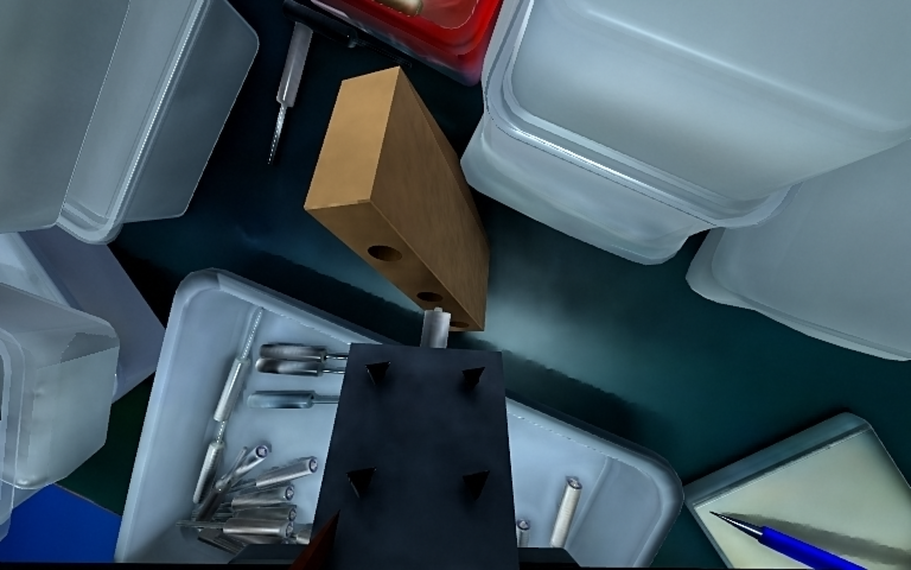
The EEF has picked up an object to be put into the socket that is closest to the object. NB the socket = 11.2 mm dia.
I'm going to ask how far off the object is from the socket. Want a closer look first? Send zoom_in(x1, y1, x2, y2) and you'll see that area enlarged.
zoom_in(380, 270, 500, 390)
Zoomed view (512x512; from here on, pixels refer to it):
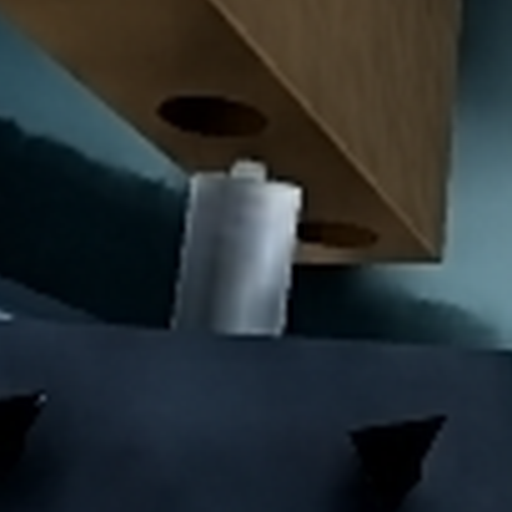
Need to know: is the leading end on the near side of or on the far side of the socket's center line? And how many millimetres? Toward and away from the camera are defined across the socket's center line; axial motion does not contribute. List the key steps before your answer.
Leading end at (250, 161), socket at (212, 117)
Gap along the axis ≈ 5.5 mm
Pushed straight in, it lands at (256, 107)
Its miss has a component of 15.4 px to the near side
Scale that way ≈ 3.51 px/mm
Offset = 15.4 / 3.51 = 4.4 mm
Answer: 4.4 mm to the near side
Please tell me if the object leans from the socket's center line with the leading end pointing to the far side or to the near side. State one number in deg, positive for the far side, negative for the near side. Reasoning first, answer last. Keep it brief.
If it were straight, the object would be seen about 72° from end-on
It's seen about 86° from end-on
Its rear end leans 86 - 72 = 14° to the far side, so its leading end points to the near side
Answer: -14
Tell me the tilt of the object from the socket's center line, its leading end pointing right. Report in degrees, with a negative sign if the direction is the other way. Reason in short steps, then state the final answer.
Leading end at (250, 161)
10 mm back along its center line: (235, 266)
If it were straight, that would be at (237, 262)
The difference has a component of 1.0 px left
At about 10.57 px/mm, that's 1.0 / 10.57 = 0.1 mm
Its rear end leans asin(0.1 / 10) = 1° that way, so its leading end points right
Answer: 1
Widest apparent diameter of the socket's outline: 113 px
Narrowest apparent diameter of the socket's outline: 38 px
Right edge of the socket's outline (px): (269, 124)
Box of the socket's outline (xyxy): [157, 96, 268, 137]
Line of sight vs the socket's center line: 70°
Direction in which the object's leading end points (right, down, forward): [0.13, -0.98, 0.13]
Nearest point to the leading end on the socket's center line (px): (205, 169)
